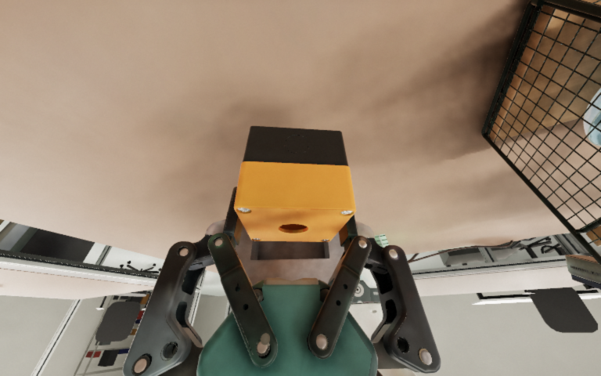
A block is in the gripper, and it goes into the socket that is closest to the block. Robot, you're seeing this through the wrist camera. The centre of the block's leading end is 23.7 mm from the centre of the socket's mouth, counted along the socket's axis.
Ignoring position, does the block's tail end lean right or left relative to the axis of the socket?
Right
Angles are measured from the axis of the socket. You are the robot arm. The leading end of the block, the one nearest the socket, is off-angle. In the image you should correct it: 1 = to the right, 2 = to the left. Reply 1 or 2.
1
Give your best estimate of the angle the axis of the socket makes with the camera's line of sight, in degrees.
25 deg
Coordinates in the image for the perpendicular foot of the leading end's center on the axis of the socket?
(289,215)
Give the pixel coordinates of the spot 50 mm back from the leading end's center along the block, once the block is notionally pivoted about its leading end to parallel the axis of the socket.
(289,177)
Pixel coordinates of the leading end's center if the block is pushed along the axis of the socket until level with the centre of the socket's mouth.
(292,219)
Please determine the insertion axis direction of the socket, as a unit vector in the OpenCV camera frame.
[-0.01, 0.58, 0.81]
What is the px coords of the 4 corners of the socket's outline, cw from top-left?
(257,198), (323,197), (330,258), (250,260)
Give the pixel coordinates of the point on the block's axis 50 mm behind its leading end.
(294,183)
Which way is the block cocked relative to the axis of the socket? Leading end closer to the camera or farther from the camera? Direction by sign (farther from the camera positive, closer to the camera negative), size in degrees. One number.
6
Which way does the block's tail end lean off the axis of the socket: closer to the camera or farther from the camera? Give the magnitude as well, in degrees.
Closer, 6 deg
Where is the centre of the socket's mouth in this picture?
(290,225)
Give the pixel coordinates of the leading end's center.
(291,209)
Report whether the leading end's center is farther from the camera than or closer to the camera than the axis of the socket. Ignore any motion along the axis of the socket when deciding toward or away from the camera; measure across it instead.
Farther
